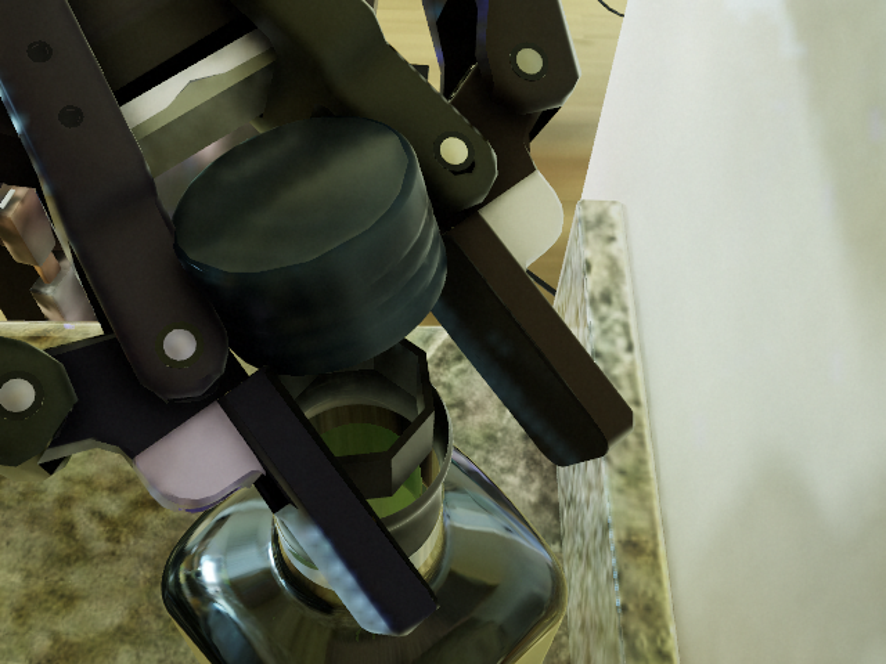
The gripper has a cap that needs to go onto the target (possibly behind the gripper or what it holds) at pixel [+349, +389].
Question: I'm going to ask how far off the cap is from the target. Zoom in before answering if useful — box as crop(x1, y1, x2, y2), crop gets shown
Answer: crop(70, 120, 560, 610)
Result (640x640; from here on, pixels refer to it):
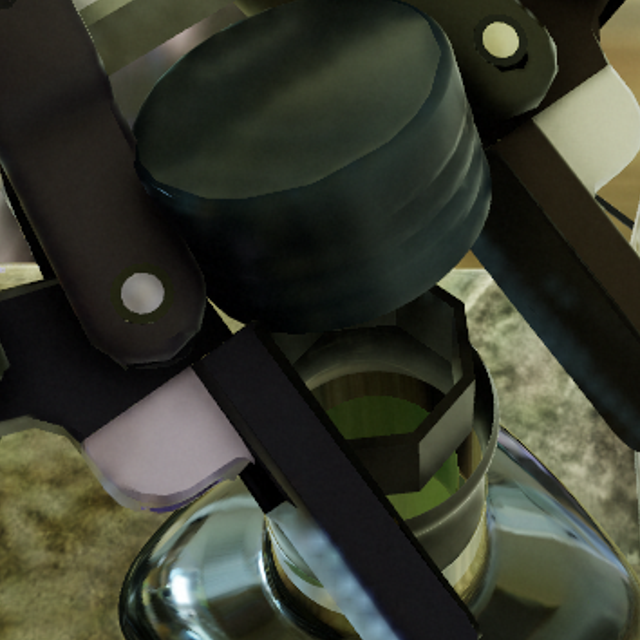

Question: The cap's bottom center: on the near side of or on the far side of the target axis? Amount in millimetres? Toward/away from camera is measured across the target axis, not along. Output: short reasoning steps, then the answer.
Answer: Bottom at (342,219), target at (363,351)
Gap along the axis ≈ 22.8 mm
Pushed straight on, it lands at (352,327)
Its miss has a component of 25.2 px to the far side
Scale that way ≈ 7.39 px/mm
Offset = 25.2 / 7.39 = 3.4 mm
Answer: Far side, 3.4 mm

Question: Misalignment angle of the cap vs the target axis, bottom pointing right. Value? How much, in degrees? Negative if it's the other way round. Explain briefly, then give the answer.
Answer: Bottom at (342,219)
10 mm back along its center line: (311,146)
If it were straight, that would be at (337,161)
The difference has a component of 24.5 px left
At about 10.2 px/mm, that's 24.5 / 10.2 = 2.4 mm
Its upper end leans asin(2.4 / 10) = 14° that way, so its bottom points right
Answer: 14

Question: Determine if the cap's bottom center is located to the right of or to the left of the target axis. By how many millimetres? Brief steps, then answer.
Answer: Bottom at (342,219), target at (363,351)
Gap along the axis ≈ 22.8 mm
Pushed straight on, it lands at (352,327)
Its miss has a component of 9.0 px left
Scale that way ≈ 8.51 px/mm
Offset = 9.0 / 8.51 = 1.1 mm
Answer: Left, 1.1 mm

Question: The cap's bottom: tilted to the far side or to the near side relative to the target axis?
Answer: Near side

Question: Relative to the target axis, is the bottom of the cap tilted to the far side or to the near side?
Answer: Near side

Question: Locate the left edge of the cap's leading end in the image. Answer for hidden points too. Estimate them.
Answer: (195,259)

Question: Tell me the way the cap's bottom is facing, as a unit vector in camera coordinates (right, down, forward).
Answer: [0.24, 0.69, 0.68]

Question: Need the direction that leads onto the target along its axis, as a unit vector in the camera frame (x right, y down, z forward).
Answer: [-0.04, 0.53, 0.85]
